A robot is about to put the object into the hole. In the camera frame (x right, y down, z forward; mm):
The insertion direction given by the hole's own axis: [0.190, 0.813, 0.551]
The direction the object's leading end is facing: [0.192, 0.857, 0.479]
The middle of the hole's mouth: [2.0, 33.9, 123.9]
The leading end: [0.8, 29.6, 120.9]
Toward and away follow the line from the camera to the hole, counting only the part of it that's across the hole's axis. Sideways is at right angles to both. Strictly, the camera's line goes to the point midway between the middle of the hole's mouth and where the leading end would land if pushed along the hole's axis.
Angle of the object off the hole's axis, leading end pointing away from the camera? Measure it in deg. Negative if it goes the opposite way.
-5

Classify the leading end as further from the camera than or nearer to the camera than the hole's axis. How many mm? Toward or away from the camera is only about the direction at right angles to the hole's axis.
0.1 mm nearer

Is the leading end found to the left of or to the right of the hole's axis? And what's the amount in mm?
0.2 mm left
